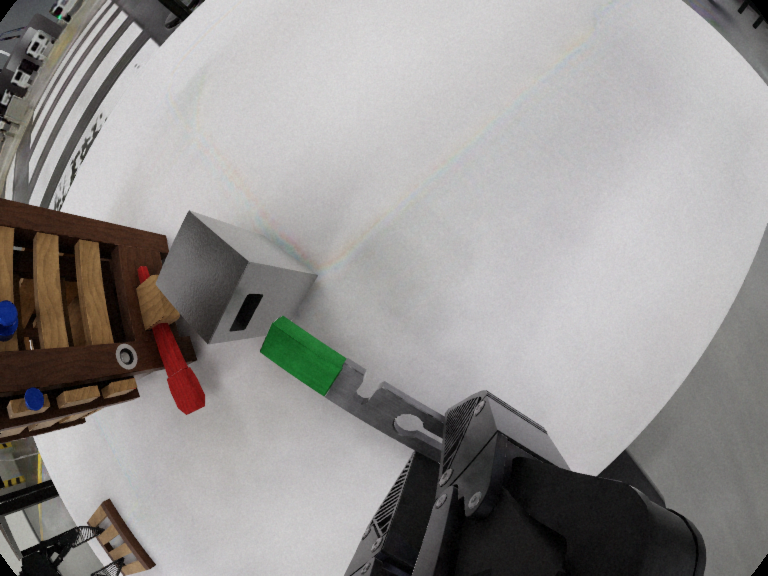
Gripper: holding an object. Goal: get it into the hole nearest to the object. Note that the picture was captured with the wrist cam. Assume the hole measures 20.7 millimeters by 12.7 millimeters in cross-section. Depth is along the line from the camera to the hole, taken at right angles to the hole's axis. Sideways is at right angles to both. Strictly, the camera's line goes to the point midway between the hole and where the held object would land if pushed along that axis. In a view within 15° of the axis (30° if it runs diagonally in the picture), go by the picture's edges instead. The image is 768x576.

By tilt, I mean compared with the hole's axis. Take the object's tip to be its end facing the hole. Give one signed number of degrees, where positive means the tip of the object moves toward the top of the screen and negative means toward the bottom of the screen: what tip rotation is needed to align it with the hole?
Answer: 5

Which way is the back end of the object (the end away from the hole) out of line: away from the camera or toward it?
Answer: Away from the camera
